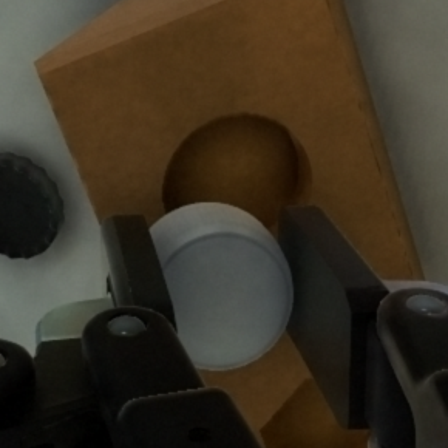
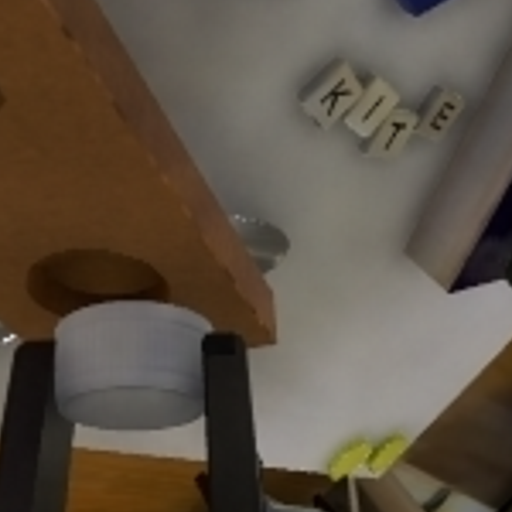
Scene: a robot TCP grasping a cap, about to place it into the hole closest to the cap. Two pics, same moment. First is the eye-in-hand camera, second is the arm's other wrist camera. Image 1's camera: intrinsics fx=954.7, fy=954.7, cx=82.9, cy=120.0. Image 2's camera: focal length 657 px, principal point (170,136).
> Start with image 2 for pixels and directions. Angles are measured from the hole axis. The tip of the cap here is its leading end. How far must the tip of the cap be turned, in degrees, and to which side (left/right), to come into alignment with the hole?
4 degrees, right
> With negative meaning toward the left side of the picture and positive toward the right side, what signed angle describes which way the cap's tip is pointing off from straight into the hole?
-4°
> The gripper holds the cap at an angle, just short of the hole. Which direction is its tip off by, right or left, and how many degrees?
Left, 4 degrees
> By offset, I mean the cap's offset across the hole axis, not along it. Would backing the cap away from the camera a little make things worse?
No
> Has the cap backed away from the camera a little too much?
No
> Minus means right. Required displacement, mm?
8.1 mm
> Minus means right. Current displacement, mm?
-8.1 mm
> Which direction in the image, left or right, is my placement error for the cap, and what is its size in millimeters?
Right, 8.1 mm
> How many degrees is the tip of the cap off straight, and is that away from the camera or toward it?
4°, toward the camera
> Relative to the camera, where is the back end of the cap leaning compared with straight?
Away from the camera
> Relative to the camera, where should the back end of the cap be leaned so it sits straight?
Toward the camera
